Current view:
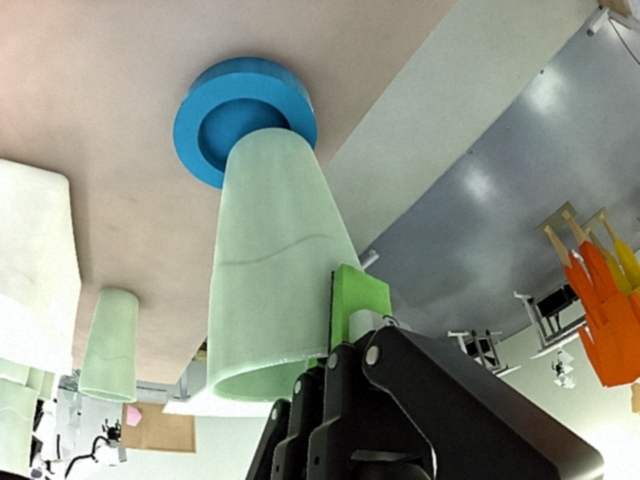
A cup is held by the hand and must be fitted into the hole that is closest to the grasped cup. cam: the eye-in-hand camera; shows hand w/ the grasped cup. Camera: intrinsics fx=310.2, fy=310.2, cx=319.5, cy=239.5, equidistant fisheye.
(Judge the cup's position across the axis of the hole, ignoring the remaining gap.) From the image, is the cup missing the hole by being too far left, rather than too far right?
No
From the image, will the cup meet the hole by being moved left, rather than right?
Yes
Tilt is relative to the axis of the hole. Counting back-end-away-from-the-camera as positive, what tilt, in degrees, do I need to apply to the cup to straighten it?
2 degrees
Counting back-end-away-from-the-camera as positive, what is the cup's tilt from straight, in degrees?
-2 degrees
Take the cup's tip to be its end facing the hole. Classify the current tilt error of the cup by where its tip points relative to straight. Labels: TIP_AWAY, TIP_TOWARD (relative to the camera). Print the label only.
TIP_AWAY
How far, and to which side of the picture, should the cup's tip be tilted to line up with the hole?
2° to the right
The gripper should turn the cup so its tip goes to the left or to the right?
So the tip goes to the right.
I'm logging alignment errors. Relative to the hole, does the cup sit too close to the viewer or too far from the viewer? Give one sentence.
It sits too far from the viewer.
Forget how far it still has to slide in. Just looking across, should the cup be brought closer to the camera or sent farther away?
closer
